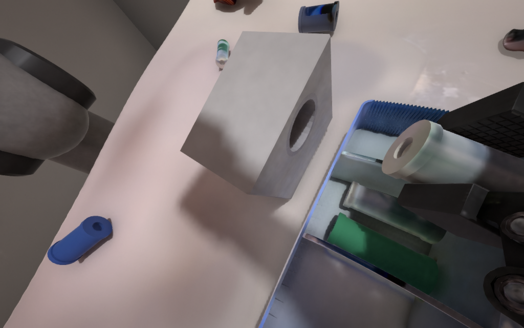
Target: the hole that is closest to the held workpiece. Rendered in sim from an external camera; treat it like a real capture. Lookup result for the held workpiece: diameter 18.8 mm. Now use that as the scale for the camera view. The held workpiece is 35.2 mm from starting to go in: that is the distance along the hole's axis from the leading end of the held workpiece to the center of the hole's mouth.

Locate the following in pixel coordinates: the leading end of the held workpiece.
(402, 148)
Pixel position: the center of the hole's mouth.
(303, 127)
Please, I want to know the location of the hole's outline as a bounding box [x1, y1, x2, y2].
[289, 99, 315, 151]
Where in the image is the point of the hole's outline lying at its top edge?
(313, 99)
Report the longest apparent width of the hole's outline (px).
56 px
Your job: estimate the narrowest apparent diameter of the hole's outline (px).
18 px
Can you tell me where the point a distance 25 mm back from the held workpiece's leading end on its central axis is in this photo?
(495, 187)
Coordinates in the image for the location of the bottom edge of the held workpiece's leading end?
(383, 173)
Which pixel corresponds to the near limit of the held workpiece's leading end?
(418, 152)
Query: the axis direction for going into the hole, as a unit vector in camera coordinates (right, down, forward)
[-0.79, -0.40, 0.46]
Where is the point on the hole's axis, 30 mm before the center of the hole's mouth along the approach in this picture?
(377, 151)
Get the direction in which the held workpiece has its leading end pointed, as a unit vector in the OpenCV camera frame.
[-0.85, -0.47, 0.23]
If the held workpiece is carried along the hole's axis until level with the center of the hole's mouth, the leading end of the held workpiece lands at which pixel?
(302, 118)
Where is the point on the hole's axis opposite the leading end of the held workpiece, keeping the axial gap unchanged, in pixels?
(394, 156)
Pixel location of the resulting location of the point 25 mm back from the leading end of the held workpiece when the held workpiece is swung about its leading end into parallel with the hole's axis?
(523, 183)
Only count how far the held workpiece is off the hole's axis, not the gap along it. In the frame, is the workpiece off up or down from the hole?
up
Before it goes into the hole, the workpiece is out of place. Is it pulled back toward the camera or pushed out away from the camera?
Pulled back
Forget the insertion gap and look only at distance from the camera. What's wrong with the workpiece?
Too close to the camera.
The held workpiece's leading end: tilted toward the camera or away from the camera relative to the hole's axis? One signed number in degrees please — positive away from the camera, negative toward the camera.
-12.6
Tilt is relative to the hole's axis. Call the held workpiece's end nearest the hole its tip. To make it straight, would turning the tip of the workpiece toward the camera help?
No
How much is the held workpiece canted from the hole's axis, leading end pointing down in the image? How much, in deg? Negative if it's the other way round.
-6.6
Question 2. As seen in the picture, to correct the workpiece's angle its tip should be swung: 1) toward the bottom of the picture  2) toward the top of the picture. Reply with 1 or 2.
1
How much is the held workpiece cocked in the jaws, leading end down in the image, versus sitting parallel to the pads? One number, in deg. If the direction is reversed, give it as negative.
0.3
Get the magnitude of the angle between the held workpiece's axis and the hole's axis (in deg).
14.2°
